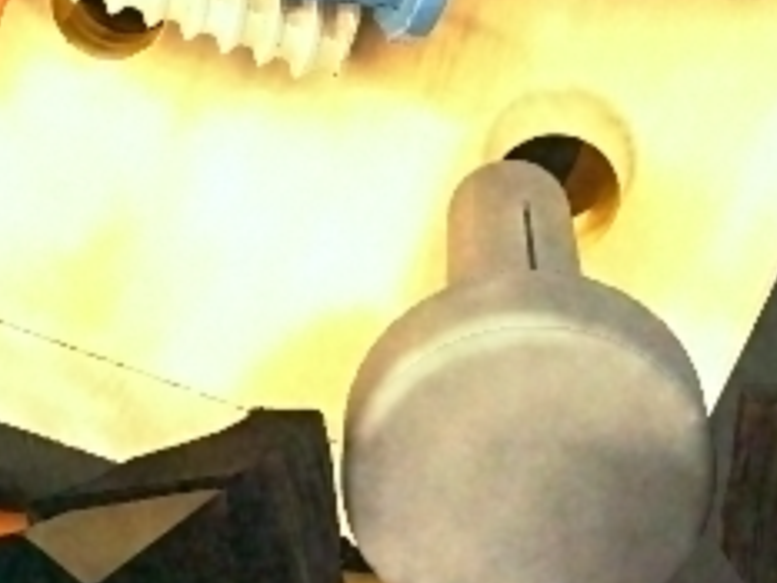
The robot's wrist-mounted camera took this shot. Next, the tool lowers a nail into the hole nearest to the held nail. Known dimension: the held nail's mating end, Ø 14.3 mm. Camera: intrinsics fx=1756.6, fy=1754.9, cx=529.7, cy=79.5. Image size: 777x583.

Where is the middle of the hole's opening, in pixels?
(554, 196)
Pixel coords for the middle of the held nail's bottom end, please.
(508, 214)
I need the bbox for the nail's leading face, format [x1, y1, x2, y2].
[447, 158, 569, 269]
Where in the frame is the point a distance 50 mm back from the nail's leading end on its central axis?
(528, 459)
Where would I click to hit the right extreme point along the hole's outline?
(620, 190)
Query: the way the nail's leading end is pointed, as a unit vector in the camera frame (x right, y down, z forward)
[-0.05, -0.36, 0.93]
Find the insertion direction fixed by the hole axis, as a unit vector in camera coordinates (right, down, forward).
[-0.03, -0.28, 0.96]
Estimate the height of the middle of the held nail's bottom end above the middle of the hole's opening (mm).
3 mm
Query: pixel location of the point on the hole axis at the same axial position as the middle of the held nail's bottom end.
(555, 206)
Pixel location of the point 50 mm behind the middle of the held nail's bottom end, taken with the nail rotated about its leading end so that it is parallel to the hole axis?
(521, 419)
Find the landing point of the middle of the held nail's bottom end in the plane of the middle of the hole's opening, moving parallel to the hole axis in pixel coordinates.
(507, 204)
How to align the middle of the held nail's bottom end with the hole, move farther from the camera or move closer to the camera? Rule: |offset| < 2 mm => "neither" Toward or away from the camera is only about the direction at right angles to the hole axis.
neither
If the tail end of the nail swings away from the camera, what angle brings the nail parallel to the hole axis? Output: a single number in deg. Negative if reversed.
-4.6
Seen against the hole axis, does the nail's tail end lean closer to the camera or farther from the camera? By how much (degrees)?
farther, 4.6 degrees
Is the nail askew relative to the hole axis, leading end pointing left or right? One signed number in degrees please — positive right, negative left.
-0.2
